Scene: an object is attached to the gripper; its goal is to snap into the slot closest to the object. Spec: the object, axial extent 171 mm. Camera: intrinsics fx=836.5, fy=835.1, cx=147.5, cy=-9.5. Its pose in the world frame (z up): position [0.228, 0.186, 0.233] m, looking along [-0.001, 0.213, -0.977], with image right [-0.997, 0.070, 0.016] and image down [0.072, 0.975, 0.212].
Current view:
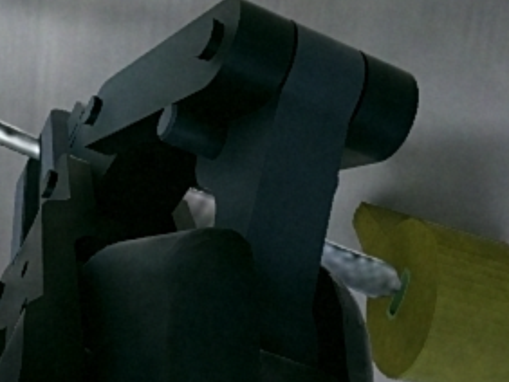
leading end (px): x=398, y=288
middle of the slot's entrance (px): x=399, y=295
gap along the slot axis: 2.3 mm
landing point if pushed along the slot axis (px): x=406, y=290
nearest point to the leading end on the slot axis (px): x=390, y=292
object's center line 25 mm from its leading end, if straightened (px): x=303, y=261

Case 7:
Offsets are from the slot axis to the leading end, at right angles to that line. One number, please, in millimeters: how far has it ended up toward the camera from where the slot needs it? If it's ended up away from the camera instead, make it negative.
+3.5 mm

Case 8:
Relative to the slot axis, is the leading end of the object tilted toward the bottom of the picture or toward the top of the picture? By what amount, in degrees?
5.2° down

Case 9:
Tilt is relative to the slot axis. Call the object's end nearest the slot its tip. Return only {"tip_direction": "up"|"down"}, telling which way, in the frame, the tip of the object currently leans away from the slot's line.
{"tip_direction": "down"}

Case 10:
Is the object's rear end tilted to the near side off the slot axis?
yes

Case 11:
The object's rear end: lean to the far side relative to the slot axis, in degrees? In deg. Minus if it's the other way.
-7.4

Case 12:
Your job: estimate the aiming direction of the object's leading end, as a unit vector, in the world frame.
[-0.87, 0.49, -0.07]

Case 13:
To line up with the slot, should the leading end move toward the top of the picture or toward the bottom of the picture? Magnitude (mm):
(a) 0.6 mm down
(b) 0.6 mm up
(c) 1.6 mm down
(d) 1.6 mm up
c

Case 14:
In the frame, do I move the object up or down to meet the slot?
down

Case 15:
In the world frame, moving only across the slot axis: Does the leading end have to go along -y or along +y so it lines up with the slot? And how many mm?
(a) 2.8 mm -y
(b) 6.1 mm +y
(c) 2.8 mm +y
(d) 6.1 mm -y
c

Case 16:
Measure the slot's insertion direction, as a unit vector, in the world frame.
[-0.93, 0.36, 0.00]
